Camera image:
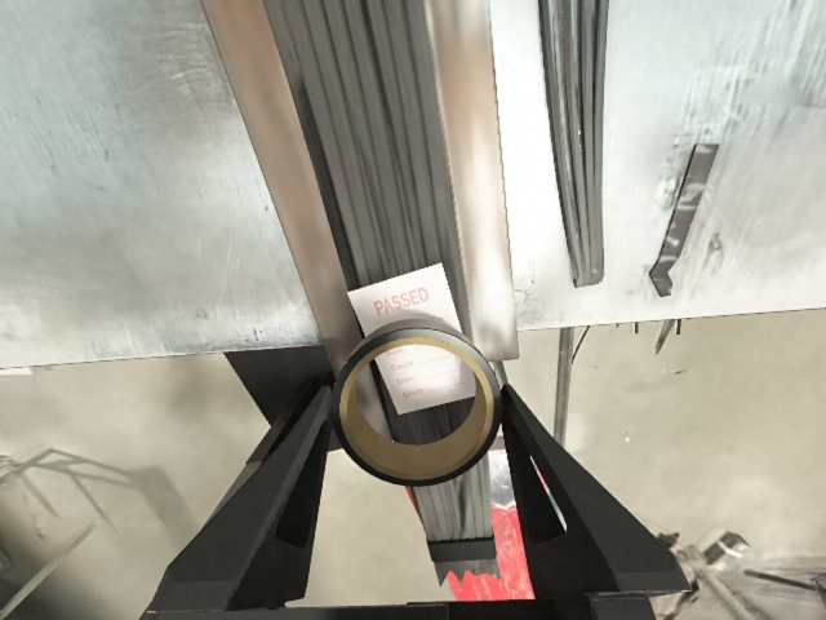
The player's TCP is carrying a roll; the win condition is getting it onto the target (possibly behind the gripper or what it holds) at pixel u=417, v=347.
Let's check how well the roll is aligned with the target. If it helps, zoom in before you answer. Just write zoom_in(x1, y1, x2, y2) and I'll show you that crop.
zoom_in(200, 160, 570, 530)
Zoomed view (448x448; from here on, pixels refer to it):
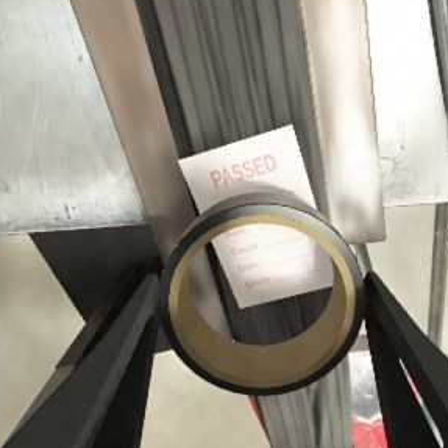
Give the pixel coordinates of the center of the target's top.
[263, 227]
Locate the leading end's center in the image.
[261, 279]
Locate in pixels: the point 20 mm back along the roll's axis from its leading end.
[262, 302]
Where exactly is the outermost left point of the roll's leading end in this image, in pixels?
[171, 276]
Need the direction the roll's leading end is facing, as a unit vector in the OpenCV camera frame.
[-0.01, -0.17, 0.99]
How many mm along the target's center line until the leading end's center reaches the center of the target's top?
19 mm
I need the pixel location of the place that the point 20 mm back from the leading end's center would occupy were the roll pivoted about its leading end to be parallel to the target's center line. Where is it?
[259, 310]
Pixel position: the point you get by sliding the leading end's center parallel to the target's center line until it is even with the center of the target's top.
[262, 257]
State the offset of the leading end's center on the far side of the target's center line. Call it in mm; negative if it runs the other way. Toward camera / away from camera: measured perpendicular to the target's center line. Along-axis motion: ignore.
18
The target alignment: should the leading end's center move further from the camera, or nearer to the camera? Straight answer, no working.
Nearer
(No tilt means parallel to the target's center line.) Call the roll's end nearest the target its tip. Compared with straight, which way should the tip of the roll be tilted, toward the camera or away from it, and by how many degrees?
Toward the camera, 11°
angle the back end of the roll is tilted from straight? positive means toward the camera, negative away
+11°
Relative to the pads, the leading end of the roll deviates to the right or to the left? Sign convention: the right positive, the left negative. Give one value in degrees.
0
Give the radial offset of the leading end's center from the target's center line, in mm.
18 mm
